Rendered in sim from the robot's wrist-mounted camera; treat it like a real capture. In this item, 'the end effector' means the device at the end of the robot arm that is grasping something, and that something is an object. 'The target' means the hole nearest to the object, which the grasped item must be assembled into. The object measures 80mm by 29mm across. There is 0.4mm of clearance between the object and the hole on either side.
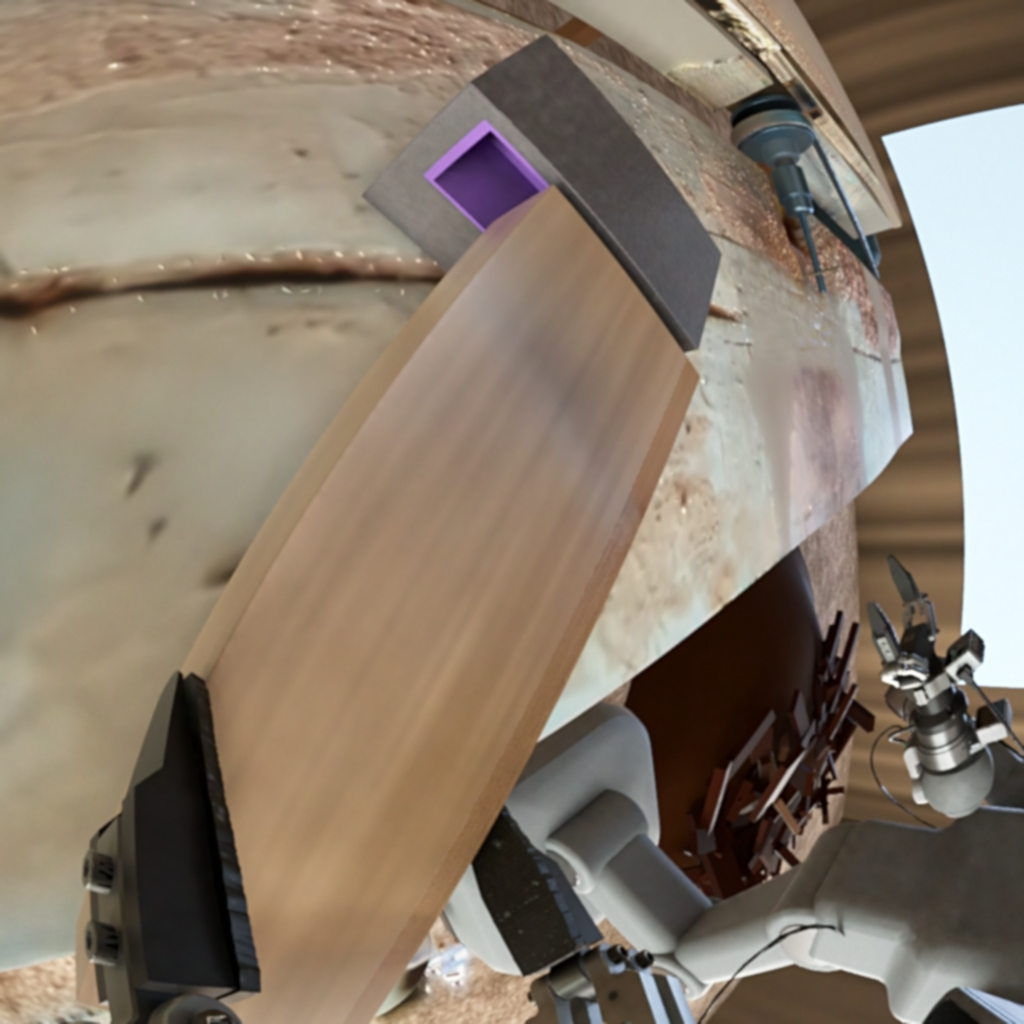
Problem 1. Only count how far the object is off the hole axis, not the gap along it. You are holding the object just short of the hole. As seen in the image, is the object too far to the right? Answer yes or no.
Yes

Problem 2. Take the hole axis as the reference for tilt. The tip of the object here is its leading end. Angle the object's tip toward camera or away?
away

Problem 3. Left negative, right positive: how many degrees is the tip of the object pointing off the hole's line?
4°

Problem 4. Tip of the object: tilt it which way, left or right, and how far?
4° to the left

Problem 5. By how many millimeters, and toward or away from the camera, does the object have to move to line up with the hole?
4.8 mm toward the camera.

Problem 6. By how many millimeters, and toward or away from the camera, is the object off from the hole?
4.8 mm away from the camera.

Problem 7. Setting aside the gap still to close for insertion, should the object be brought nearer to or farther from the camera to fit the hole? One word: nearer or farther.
nearer
